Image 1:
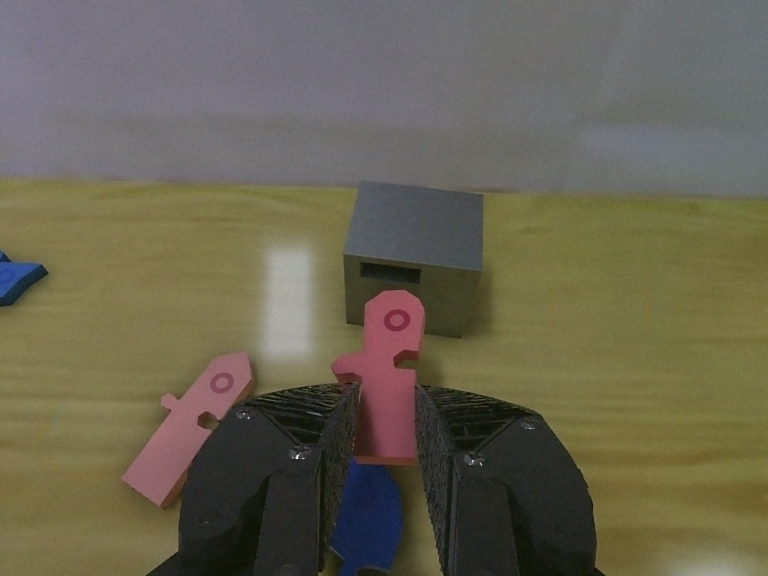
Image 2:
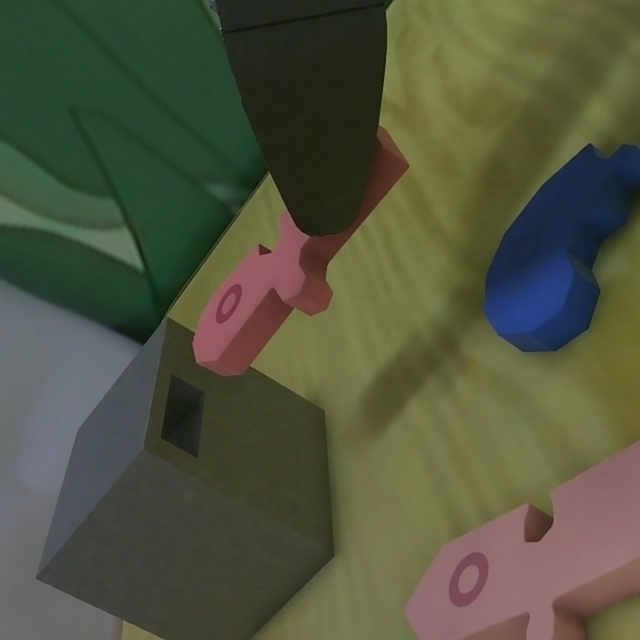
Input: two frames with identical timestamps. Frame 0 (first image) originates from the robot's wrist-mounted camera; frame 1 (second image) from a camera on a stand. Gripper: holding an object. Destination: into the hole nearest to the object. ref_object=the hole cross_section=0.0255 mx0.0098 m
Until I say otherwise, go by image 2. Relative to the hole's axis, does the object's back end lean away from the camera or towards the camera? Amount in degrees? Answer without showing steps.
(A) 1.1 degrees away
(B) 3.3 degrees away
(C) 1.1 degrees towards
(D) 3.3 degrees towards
B
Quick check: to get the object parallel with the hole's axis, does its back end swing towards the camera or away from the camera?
Towards
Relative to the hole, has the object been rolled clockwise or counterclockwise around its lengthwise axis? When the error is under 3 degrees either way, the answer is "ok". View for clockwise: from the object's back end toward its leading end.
Counterclockwise
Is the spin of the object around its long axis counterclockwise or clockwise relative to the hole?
Counterclockwise
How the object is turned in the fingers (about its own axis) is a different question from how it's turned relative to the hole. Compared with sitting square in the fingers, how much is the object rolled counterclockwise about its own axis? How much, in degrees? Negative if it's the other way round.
+8.1
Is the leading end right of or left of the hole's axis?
Left
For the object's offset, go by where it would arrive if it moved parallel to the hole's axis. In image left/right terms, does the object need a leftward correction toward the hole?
No
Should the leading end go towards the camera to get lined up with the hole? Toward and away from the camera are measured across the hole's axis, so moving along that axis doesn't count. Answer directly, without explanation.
Yes
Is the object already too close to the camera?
No
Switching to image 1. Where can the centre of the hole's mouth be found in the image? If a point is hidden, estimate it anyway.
(389, 273)
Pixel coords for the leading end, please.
(396, 295)
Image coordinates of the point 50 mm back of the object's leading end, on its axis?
(387, 414)
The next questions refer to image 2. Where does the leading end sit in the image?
(206, 359)
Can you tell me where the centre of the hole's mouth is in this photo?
(184, 414)
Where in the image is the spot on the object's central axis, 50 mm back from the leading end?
(339, 194)
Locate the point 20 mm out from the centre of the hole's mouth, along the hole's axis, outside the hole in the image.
(232, 355)
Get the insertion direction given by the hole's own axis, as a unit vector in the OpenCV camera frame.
[-0.60, 0.70, 0.39]
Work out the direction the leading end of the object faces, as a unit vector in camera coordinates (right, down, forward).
[-0.61, 0.72, 0.34]
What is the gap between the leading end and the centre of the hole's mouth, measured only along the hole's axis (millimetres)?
13.4 mm
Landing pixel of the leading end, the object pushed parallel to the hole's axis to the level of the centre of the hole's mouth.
(174, 398)
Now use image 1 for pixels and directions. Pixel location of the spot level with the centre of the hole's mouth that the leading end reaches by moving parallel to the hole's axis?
(399, 269)
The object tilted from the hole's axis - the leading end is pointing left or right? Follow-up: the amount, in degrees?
Left, 3.3 degrees
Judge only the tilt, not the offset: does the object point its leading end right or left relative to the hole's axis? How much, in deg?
Left, 3.3 degrees
